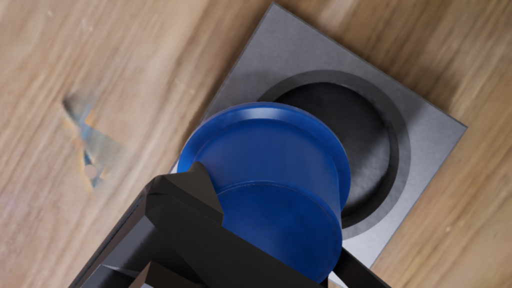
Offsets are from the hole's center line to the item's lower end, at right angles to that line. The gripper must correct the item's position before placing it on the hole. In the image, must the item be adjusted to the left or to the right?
To the right

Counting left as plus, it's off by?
32.9 mm

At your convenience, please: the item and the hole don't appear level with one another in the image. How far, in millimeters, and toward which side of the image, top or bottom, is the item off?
Toward the bottom, 5.2 mm

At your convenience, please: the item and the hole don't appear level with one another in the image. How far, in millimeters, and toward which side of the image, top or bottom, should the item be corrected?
Toward the top, 5.2 mm

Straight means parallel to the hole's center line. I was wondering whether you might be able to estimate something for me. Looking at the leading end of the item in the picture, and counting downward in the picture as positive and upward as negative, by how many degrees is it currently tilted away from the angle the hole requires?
-22°
